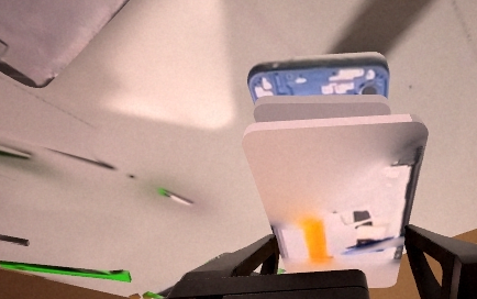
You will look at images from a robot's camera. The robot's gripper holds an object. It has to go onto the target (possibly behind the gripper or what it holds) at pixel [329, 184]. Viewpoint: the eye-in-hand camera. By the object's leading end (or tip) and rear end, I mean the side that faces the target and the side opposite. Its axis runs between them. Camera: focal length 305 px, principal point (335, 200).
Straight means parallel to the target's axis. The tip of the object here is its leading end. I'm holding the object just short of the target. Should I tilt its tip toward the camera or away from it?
Toward the camera.
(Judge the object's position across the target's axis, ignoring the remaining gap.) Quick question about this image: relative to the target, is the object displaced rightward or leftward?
It's displaced rightward.
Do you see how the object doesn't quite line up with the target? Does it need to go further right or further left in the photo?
It needs to go further left.
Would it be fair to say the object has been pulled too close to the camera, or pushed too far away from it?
pulled
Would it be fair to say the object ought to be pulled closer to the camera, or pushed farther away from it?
pushed
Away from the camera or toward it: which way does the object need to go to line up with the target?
away
